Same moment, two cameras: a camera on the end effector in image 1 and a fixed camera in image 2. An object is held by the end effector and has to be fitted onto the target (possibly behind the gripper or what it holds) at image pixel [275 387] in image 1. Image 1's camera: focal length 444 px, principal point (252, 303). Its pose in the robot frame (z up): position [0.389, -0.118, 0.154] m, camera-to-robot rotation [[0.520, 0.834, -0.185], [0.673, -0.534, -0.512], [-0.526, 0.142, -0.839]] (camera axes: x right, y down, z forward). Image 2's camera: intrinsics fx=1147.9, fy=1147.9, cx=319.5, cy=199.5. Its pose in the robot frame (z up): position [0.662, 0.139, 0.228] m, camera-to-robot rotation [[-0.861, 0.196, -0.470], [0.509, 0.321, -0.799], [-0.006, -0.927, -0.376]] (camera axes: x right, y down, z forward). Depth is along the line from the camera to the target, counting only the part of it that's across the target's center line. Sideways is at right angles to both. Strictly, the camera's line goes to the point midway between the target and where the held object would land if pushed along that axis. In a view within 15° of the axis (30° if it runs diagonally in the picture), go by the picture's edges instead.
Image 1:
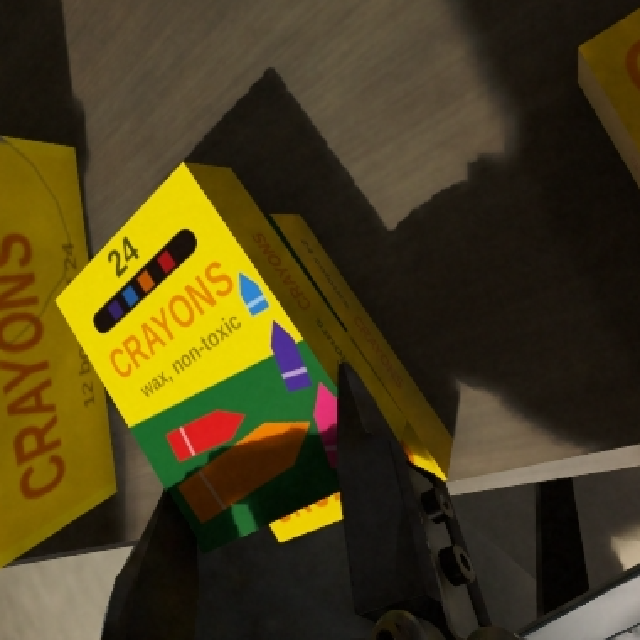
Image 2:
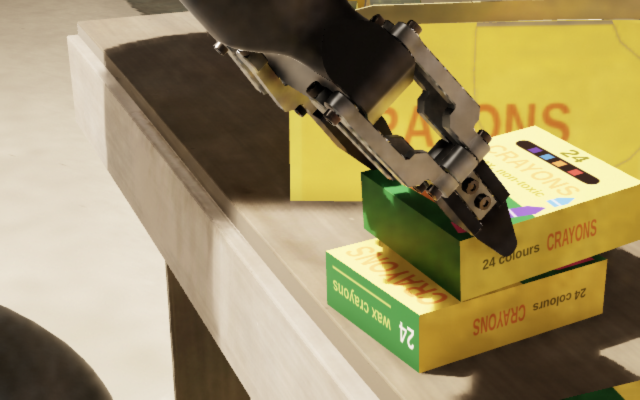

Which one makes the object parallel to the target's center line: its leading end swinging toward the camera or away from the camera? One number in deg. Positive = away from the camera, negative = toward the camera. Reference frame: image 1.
-5.2
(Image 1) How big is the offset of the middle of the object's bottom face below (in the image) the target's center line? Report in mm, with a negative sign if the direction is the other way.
-18.9
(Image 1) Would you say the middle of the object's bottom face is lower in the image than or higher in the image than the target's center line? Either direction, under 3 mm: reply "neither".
Higher
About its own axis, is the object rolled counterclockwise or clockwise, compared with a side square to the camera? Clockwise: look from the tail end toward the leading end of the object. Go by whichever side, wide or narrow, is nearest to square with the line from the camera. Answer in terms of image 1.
Counterclockwise
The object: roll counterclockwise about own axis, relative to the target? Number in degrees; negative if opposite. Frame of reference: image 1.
0.8
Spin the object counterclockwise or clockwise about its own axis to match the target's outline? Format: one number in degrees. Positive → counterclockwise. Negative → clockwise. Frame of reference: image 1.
-0.8
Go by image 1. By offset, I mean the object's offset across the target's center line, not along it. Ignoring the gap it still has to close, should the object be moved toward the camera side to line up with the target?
Yes
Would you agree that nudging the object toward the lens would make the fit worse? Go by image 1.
No
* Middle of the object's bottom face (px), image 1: (237, 344)
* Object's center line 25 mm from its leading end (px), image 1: (196, 361)
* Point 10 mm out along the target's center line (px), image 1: (260, 396)
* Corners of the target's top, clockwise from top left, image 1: (152, 321), (270, 212), (449, 481), (278, 543)
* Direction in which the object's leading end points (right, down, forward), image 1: [0.45, -0.13, 0.89]
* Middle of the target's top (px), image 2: (465, 255)
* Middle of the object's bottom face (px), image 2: (501, 233)
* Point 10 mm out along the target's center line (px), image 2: (466, 233)
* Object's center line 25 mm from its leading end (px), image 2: (505, 181)
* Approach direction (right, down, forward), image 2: [0.01, 0.93, 0.38]
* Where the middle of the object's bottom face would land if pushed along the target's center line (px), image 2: (500, 244)
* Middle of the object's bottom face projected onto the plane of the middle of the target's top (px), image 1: (245, 340)
